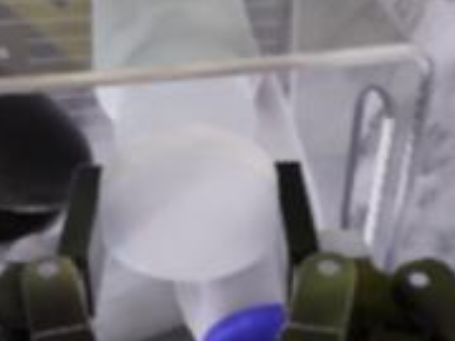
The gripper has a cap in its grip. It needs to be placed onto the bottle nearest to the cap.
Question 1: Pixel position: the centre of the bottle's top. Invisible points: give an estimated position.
(186, 130)
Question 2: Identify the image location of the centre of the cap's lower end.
(188, 193)
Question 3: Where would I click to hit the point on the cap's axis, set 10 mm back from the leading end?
(189, 220)
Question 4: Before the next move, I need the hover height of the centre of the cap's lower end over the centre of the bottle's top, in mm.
25
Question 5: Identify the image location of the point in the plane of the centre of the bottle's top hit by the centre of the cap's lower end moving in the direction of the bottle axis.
(179, 131)
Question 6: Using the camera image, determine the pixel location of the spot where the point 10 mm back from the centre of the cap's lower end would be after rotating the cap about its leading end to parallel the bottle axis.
(193, 220)
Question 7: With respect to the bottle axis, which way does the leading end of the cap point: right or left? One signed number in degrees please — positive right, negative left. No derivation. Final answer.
5
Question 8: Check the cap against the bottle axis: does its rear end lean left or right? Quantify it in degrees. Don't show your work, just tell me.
5° left
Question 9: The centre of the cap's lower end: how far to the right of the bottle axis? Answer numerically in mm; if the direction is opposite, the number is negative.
-2
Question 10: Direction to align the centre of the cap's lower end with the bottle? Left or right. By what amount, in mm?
2 mm right
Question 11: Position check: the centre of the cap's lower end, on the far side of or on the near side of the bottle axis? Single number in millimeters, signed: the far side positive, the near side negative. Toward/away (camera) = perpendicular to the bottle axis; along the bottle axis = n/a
0
